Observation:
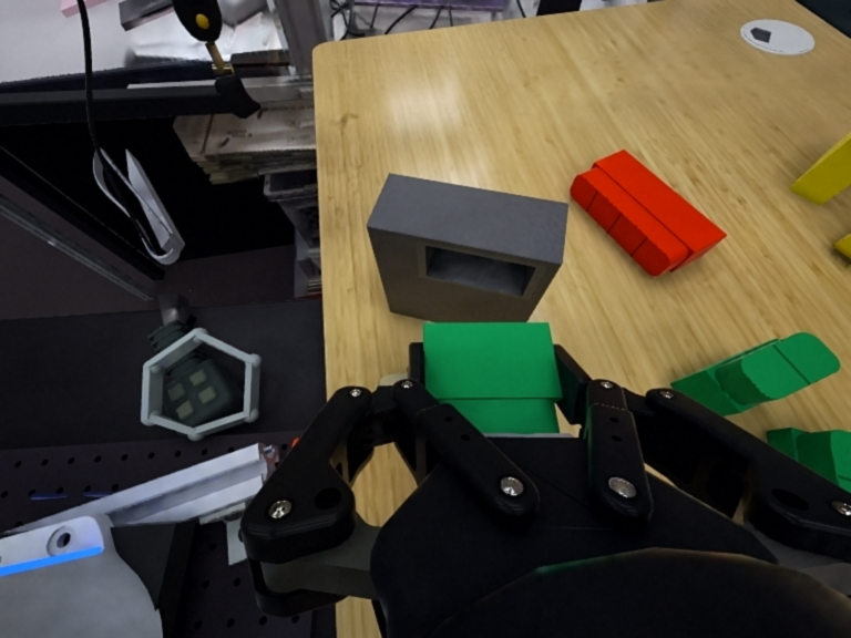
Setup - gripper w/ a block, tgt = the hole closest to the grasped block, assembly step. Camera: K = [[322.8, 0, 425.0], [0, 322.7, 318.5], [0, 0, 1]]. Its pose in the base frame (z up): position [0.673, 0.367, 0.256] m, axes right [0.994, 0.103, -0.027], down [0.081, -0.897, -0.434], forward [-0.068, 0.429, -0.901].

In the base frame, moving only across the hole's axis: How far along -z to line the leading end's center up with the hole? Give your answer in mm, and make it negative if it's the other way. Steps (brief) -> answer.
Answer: Move right ≈ -10.7 mm, along [0.99, -0.16, 0.01]
Move farther from the camera ≈ 6.2 mm, along [0.01, 0.00, -1.00]
z: -10.7 × 0.01 + 6.2 × -1.0 = -6.3 mm
Final answer: 6.3
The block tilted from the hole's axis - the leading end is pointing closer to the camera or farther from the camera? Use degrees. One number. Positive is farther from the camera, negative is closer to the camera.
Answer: 1
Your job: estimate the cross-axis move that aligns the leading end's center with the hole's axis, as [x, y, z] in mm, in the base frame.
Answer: [-10.5, 1.7, -6.4]
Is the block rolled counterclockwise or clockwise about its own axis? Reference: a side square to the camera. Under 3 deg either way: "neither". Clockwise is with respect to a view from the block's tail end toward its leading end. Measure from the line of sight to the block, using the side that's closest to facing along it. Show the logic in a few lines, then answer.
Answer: Across its leading end, its midline runs from [423, 335] to [539, 335]
Square to the camera, that would run from [424, 340] to [542, 330]
So it's rolled about 12° clockwise
Final answer: clockwise
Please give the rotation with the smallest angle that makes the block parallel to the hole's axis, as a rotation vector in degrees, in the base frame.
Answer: [2, 0, -15]
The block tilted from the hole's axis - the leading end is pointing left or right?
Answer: left
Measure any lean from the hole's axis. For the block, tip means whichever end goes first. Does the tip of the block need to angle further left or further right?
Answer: Further right
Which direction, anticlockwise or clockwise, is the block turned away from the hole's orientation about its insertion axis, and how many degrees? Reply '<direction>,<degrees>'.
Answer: clockwise,2
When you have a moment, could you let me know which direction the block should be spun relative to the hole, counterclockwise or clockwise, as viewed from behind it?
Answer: Counterclockwise
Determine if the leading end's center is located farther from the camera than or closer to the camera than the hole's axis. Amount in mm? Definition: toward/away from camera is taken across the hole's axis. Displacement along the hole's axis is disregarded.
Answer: closer, 6.2 mm
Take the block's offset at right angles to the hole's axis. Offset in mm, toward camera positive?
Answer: 6.2 mm
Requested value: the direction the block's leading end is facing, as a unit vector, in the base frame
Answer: [-0.11, 0.99, -0.03]
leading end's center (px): [481, 335]
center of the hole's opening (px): [476, 272]
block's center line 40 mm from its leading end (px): [488, 410]
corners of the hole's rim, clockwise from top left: [425, 245], [536, 267], [522, 296], [426, 276]
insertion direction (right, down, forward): [0.26, -0.87, 0.41]
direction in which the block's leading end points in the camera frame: [-0.01, -0.89, 0.46]
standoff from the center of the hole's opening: 43.7 mm
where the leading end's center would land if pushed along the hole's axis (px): [495, 269]
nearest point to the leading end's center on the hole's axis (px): [461, 335]
